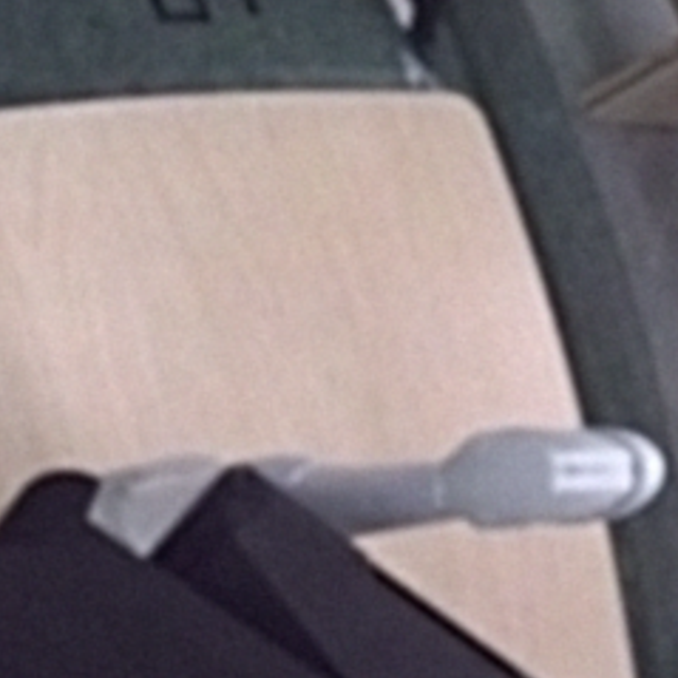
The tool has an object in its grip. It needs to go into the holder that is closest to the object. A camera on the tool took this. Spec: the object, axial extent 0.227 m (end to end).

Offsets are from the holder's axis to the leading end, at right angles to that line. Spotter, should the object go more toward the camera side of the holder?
No
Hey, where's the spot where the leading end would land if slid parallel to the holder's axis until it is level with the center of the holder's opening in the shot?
x=152, y=517
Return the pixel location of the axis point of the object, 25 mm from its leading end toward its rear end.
x=171, y=516
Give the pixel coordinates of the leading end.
x=155, y=517
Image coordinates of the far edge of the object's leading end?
x=187, y=513
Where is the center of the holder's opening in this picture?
x=159, y=517
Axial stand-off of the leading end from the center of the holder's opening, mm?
Hard to tell at this size: about 0 to 11 mm. A closer look would settle it.
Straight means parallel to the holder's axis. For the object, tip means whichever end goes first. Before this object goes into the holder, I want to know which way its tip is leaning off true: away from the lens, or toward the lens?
Away from the lens
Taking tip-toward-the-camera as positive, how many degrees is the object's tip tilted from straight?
-6 degrees
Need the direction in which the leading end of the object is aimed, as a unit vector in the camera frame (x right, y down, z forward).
[-0.29, 0.13, 0.95]
